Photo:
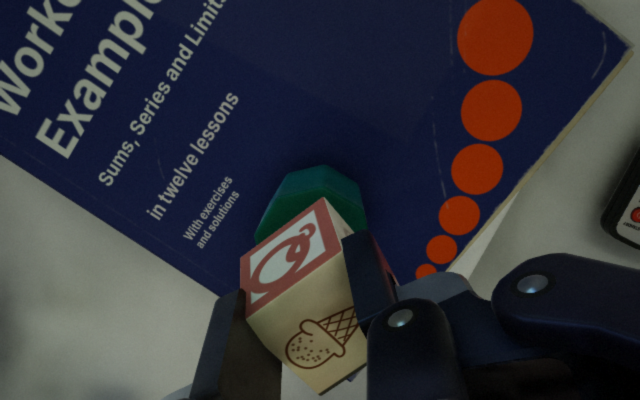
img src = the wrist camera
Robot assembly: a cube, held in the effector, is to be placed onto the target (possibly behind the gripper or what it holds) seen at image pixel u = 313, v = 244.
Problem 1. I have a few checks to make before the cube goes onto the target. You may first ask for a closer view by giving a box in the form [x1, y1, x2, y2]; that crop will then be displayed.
[140, 80, 440, 380]
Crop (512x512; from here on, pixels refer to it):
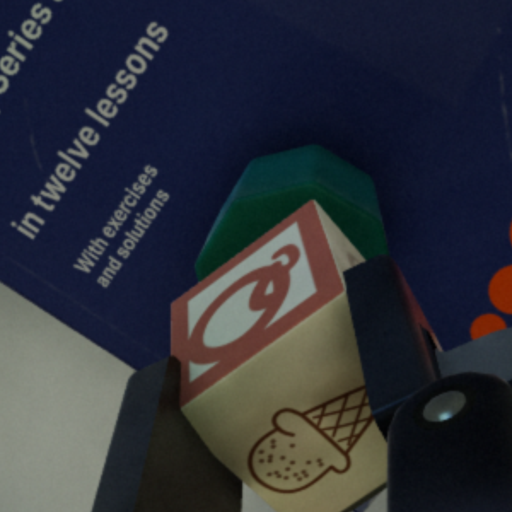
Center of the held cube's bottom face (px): (298, 313)
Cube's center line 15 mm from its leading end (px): (311, 366)
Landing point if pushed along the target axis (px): (302, 260)
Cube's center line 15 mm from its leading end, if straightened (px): (295, 351)

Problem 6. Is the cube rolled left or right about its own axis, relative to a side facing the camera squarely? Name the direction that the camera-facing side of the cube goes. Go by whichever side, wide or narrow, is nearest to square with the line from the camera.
Left

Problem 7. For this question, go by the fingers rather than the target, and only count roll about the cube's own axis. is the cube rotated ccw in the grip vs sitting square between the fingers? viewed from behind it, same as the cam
yes

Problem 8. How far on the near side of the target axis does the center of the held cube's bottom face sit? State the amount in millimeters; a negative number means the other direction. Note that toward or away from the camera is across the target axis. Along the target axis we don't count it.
+4.4

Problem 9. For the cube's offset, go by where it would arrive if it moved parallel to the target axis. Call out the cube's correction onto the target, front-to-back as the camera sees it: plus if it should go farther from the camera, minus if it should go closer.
+4.4 mm

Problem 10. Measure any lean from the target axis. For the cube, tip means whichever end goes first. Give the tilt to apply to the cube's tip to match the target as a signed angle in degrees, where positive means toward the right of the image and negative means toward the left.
+10°

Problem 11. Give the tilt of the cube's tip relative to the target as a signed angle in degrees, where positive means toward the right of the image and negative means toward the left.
-10°

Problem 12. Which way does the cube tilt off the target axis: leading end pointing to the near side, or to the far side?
Near side

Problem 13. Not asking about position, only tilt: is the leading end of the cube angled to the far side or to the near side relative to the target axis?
Near side

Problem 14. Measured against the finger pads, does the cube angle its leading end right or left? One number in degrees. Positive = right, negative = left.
-2
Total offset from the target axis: 4.5 mm
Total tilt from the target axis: 14°
